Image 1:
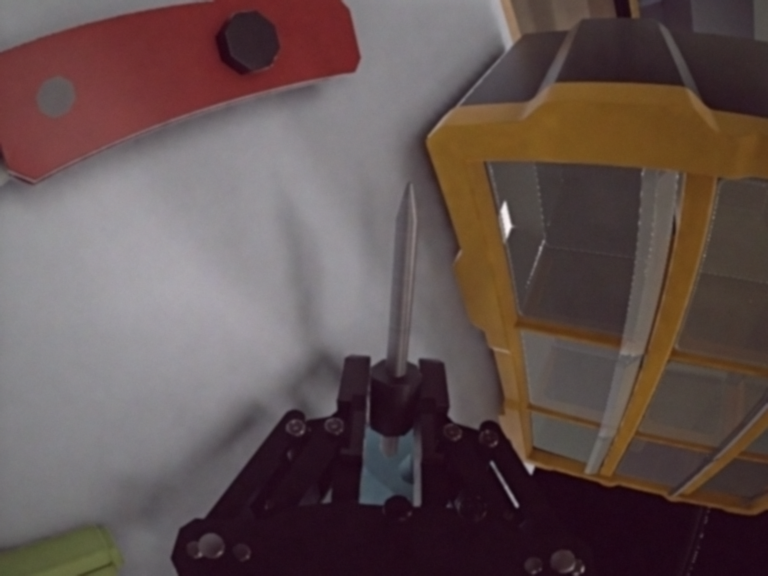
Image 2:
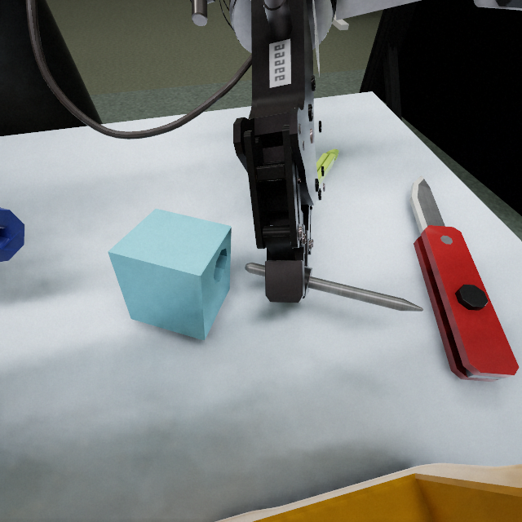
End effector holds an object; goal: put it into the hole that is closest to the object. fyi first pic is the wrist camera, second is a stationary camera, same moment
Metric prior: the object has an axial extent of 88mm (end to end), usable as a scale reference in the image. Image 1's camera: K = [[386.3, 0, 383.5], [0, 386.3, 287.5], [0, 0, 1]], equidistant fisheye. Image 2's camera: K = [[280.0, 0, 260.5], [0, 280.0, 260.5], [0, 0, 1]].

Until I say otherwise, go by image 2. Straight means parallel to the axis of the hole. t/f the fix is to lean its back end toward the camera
false
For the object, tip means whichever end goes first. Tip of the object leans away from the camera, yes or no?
Yes
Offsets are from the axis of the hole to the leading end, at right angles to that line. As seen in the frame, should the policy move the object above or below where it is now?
Below
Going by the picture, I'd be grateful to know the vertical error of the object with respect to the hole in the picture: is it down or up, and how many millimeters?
Up, 2.9 mm
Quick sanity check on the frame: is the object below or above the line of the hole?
Above
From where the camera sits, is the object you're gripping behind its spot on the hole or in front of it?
Behind
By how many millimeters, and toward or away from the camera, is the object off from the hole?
11.8 mm away from the camera.
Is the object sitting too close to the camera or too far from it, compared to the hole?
Too far
